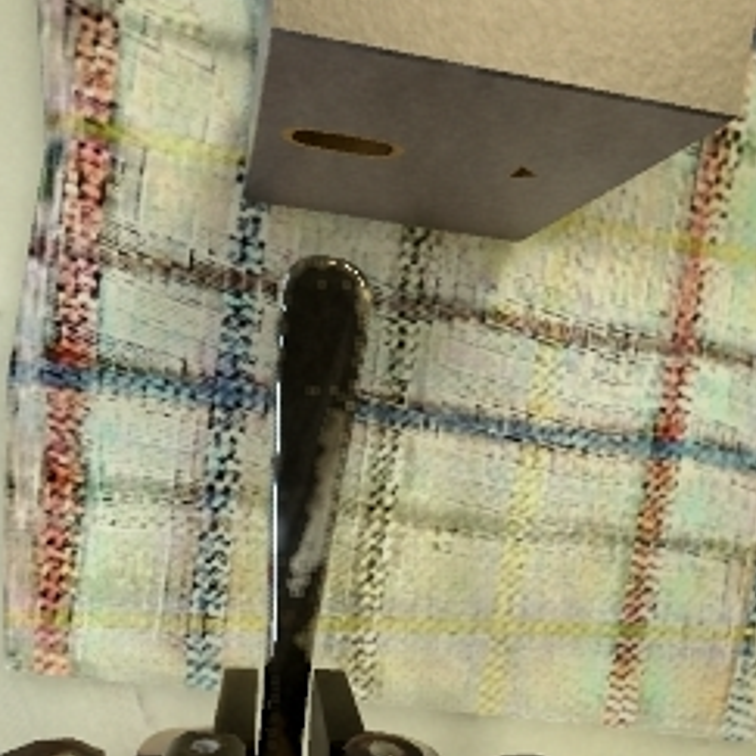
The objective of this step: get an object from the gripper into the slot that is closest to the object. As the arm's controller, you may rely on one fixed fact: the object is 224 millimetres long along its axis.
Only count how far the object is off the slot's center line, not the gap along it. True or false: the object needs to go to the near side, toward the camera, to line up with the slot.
False
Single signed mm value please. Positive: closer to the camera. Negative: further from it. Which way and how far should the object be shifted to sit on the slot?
-3
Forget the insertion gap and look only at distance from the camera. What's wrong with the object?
Too close to the camera.
